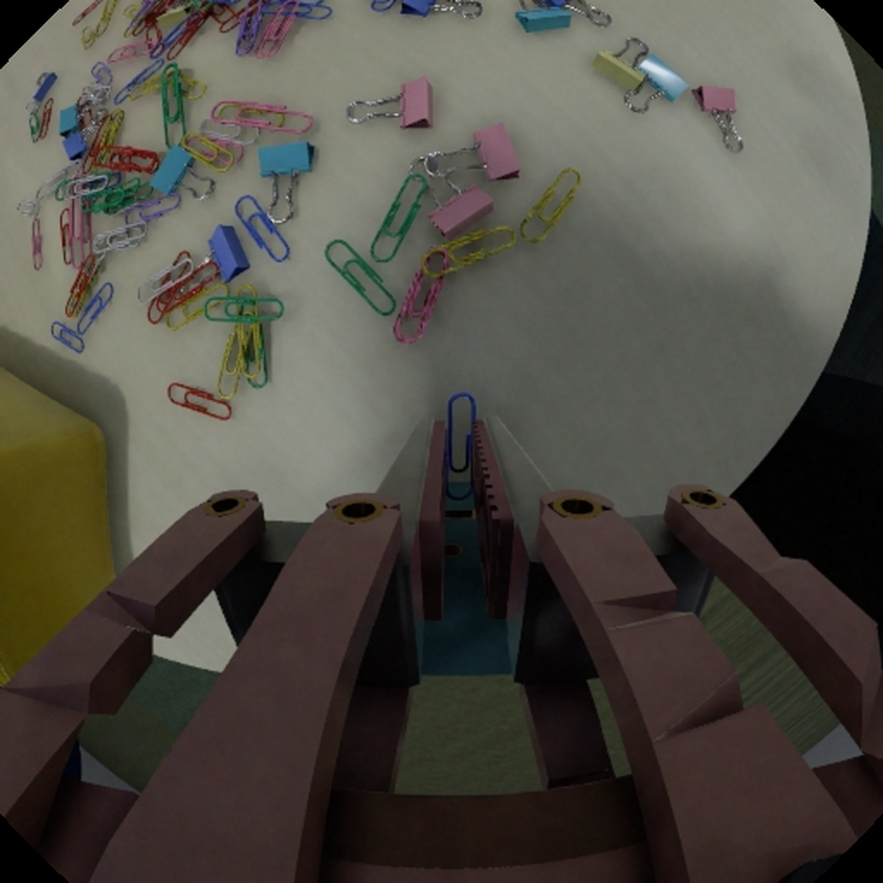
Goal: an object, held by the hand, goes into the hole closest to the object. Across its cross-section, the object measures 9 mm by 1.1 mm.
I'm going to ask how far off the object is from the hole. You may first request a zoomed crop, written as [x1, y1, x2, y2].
[390, 360, 570, 540]
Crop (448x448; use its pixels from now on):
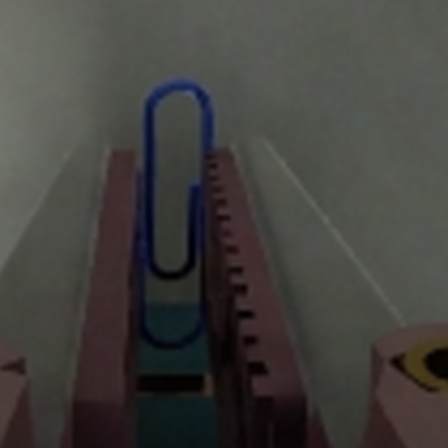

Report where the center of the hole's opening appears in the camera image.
x=153, y=383

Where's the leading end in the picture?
x=172, y=349

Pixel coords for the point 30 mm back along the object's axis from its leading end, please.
x=171, y=112

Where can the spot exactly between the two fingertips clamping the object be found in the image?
x=172, y=237

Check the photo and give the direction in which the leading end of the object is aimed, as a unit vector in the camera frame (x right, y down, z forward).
[0.02, 0.90, 0.44]

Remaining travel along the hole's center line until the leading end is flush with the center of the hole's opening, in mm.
4.6 mm

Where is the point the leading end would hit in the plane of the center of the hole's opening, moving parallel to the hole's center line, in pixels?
x=172, y=383

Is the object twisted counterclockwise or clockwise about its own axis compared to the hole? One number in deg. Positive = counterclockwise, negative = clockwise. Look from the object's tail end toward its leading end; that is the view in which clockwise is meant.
9

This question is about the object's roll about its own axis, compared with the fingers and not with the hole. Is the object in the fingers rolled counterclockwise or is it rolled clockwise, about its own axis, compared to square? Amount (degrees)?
Counterclockwise, 8°

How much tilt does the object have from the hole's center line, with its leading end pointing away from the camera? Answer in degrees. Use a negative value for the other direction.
10

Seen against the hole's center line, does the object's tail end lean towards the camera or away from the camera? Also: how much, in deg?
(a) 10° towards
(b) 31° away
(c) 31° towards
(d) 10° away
a

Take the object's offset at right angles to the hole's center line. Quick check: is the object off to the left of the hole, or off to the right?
It's off to the right.

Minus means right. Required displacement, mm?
2.3 mm
